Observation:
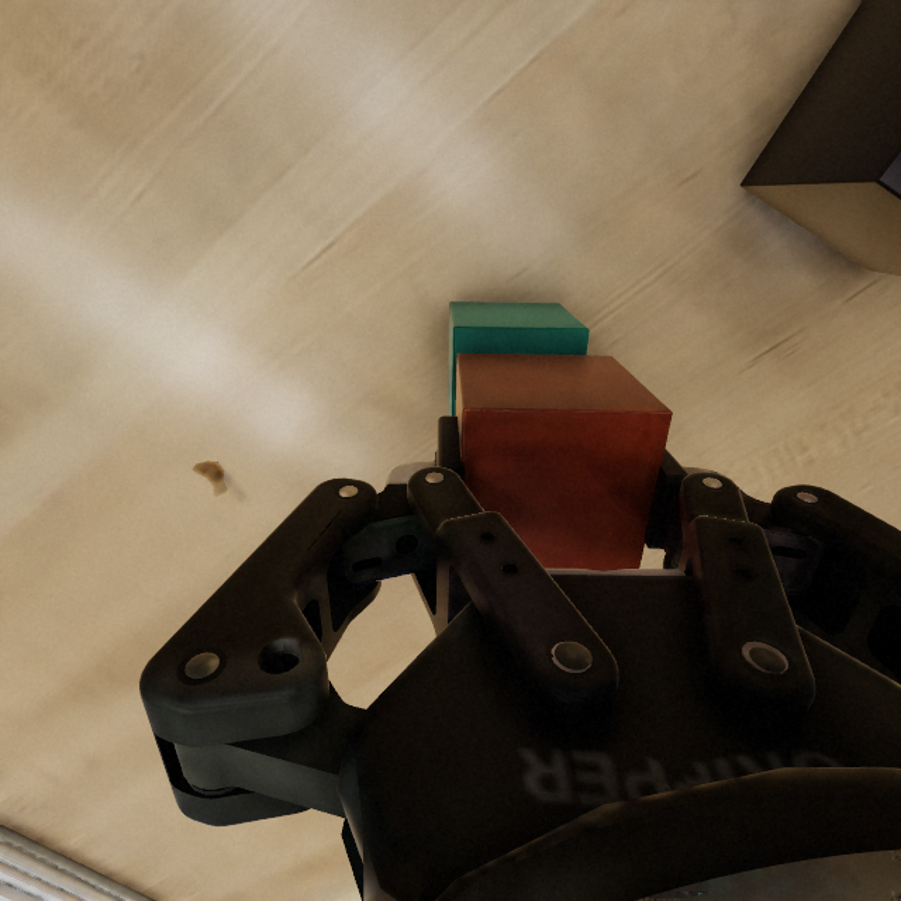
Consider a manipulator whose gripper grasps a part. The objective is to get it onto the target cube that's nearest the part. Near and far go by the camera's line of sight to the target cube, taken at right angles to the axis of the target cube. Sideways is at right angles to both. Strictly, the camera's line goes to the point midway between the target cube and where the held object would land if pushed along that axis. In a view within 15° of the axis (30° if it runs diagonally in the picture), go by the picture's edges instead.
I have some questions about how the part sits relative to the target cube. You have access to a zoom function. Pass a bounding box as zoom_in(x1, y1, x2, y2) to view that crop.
zoom_in(390, 240, 660, 510)
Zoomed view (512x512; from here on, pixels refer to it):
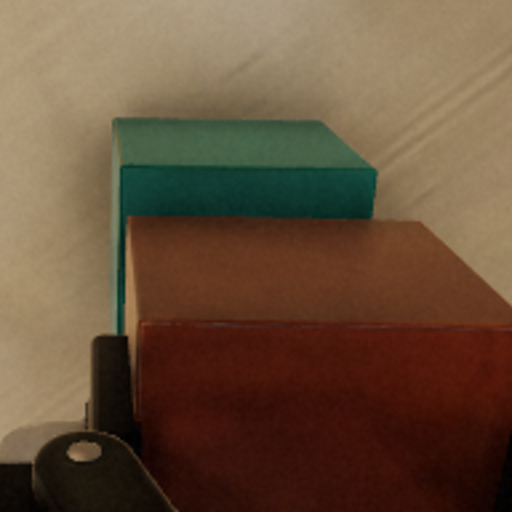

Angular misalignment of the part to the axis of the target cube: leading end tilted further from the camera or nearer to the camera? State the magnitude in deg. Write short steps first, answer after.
If it were straight, the part would be seen about 25° from end-on
It's seen about 25° from end-on
Its back end leans 25 - 25 = 0°
Final answer: 0°

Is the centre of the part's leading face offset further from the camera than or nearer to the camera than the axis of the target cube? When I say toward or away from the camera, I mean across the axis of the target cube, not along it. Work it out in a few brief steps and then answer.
Leading end at (262, 353), target cube at (241, 291)
Gap along the axis ≈ 5.8 mm
Pushed straight on, it lands at (258, 341)
Its miss has a component of 52.5 px further from the camera
Scale that way ≈ 5.08 px/mm
Offset = 52.5 / 5.08 = 10.3 mm
Final answer: Further

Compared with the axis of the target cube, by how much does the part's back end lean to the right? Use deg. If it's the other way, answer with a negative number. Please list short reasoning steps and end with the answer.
Leading end at (262, 353)
30 mm back along its center line: (291, 431)
If it were straight, that would be at (292, 431)
The difference has a component of 1.4 px to the left
At about 6.66 px/mm, that's 1.4 / 6.66 = 0.2 mm
Its back end leans asin(0.2 / 30) = 0° that way
Final answer: 0

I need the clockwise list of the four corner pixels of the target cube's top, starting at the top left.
(120, 164), (382, 169), (350, 404), (114, 402)

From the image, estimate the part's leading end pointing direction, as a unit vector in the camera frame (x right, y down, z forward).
[-0.01, -0.43, 0.90]

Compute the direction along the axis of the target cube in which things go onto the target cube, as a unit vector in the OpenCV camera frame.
[-0.02, -0.43, 0.90]

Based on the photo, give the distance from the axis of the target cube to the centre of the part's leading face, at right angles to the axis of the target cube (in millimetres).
10.4 mm
